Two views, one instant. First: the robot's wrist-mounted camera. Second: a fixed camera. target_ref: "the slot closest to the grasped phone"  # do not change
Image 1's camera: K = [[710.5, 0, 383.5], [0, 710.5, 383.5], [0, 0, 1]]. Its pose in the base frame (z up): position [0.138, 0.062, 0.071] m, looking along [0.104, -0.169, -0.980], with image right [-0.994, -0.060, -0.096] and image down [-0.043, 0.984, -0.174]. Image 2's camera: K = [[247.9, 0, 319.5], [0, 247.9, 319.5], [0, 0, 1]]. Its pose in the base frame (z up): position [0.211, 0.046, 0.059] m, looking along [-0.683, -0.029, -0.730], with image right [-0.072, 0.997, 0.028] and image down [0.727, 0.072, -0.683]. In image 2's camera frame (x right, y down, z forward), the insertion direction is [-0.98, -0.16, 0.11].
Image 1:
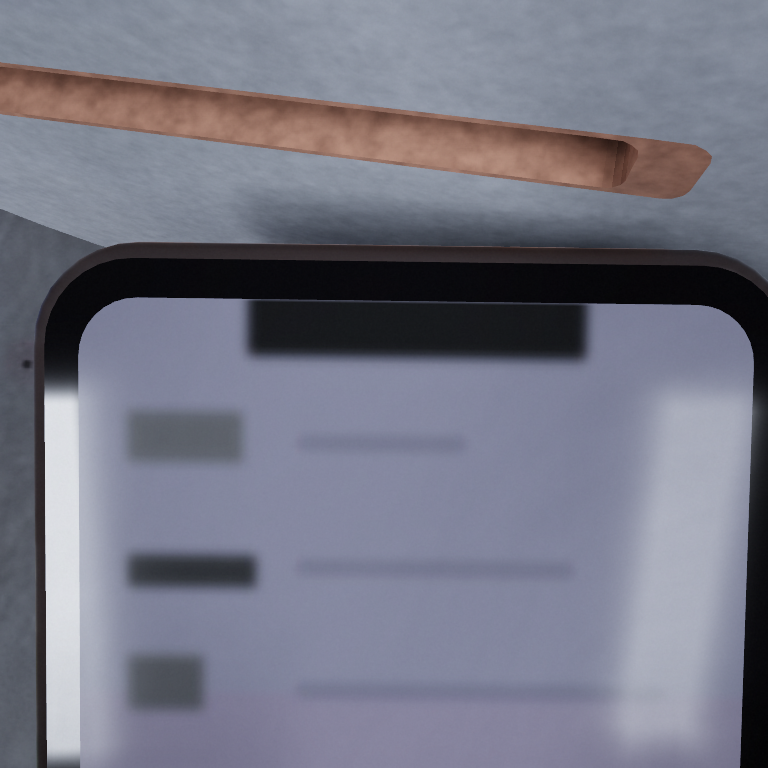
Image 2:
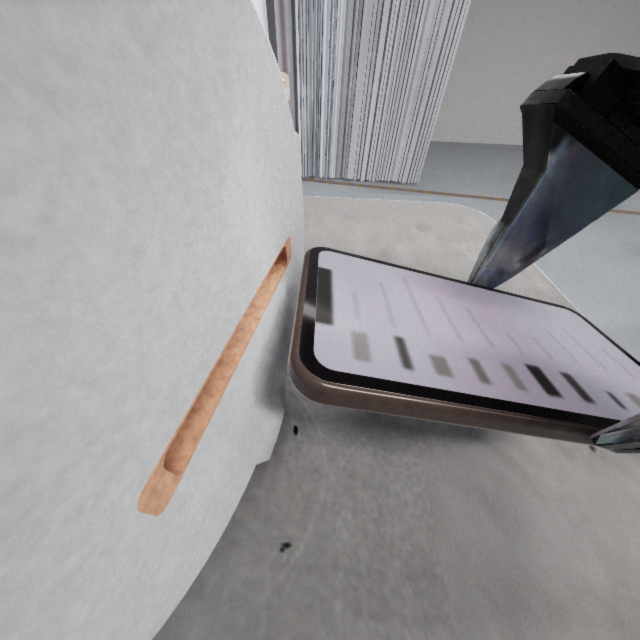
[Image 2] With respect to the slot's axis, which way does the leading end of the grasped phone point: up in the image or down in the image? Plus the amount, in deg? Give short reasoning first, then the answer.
Leading end at (298, 297)
50 mm back along its center line: (421, 323)
If it were straight, that would be at (438, 319)
The difference has a component of 5.4 px down in the image
At about 2.69 px/mm, that's 5.4 / 2.69 = 2.0 mm
Its back end leans asin(2.0 / 50) = 2° that way, so its leading end points up in the image
So: Up, 2°

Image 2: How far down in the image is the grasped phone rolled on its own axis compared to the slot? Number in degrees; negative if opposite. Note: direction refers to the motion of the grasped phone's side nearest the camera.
-7

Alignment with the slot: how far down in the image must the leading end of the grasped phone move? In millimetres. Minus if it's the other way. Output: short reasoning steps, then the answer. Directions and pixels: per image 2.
Leading end at (298, 297), slot at (249, 324)
Gap along the axis ≈ 10.1 mm
Pushed straight in, it lands at (271, 293)
Its miss has a component of 33.9 px up in the image
Scale that way ≈ 2.93 px/mm
Offset = 33.9 / 2.93 = 11.6 mm
So: 11.6

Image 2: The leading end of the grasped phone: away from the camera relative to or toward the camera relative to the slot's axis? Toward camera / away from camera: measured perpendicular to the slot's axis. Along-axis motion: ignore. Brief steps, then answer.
Image 2: leading end at (298, 297), slot at (249, 324)
Image 1: leading end at (416, 248), slot at (250, 121)
Let g be the gap along the axis, d the offset away from image 2's camera, and s the offset downward in image 2
s ≈ -11.5 mm
In image 2 it looks 15.3 mm out along the axis: 0.93 g + 0.37 d + 0.03 s = 15.3
In image 1 it looks 19.9 mm across the axis (right is positive): 0.91 d - 0.41 s = 19.9
Solving: g = 10.2 mm, d = 16.7 mm
So: Away

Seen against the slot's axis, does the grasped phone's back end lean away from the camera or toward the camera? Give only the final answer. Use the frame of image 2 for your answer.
Away

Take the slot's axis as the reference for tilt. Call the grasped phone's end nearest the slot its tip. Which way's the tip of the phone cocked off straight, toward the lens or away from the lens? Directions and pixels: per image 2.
Toward

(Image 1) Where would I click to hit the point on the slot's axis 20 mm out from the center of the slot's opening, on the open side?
(209, 297)

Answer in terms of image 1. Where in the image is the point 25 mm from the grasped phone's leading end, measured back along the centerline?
(412, 478)

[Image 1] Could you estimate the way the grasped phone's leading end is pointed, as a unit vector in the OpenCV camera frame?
[0.01, -1.00, -0.04]

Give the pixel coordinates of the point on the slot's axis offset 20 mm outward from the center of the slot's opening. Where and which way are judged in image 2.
(312, 335)

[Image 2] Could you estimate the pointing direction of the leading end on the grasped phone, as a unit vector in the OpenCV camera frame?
[-0.97, -0.20, -0.14]

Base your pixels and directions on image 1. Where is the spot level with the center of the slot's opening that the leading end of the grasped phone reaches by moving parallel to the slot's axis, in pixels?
(432, 162)

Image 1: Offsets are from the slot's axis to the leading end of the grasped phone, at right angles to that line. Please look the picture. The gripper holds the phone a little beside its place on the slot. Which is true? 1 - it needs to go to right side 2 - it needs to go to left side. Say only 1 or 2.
2

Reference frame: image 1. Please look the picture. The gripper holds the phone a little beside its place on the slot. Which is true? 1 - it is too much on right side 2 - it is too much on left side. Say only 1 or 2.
1

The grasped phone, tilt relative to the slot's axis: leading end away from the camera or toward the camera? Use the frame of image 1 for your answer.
Toward
